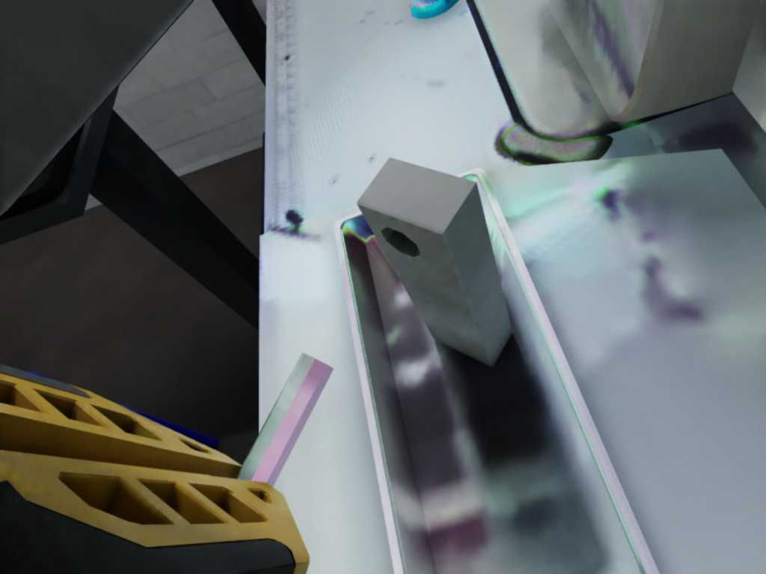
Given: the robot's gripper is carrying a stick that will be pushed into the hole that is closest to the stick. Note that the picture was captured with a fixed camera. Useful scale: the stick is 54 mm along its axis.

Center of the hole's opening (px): (400, 242)
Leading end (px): (318, 360)
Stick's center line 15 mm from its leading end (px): (285, 423)
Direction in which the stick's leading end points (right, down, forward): [0.44, -0.87, 0.22]
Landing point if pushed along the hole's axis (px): (396, 245)
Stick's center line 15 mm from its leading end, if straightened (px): (277, 419)
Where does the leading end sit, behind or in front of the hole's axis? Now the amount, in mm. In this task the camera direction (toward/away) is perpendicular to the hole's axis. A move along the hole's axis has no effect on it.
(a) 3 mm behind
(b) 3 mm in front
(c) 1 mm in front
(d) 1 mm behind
a
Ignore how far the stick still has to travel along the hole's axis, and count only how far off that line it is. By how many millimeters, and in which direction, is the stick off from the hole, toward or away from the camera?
3 mm away from the camera
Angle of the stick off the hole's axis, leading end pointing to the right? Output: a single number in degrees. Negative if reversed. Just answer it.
-6.8
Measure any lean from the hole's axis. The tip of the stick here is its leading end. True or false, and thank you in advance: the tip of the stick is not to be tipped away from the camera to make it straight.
False
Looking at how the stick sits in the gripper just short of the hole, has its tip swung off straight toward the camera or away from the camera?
Its tip has swung 2.8° toward the camera.
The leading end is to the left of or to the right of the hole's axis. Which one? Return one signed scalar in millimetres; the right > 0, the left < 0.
0
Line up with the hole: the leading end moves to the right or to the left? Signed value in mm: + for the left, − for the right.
0
